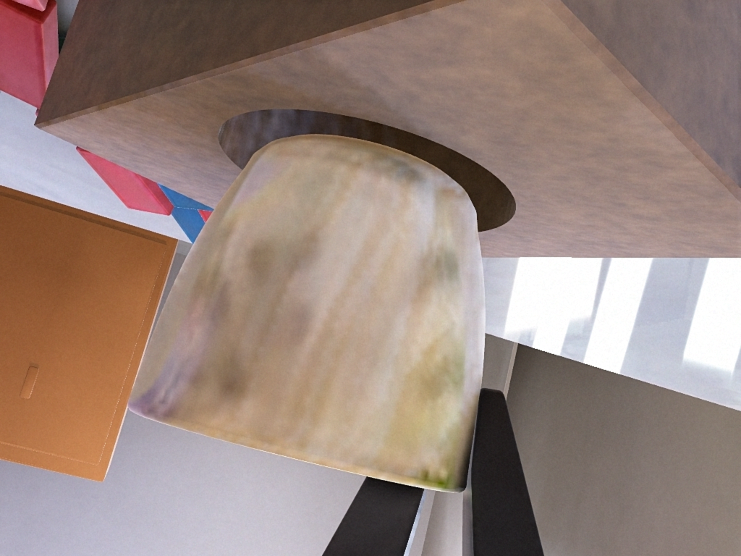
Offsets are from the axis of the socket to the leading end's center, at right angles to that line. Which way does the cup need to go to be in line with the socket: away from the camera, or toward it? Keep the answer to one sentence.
It needs to go away from the camera.

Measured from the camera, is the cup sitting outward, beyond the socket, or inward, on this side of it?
Inward

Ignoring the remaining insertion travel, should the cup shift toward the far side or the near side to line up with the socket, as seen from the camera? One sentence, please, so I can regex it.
It should shift toward the far side.
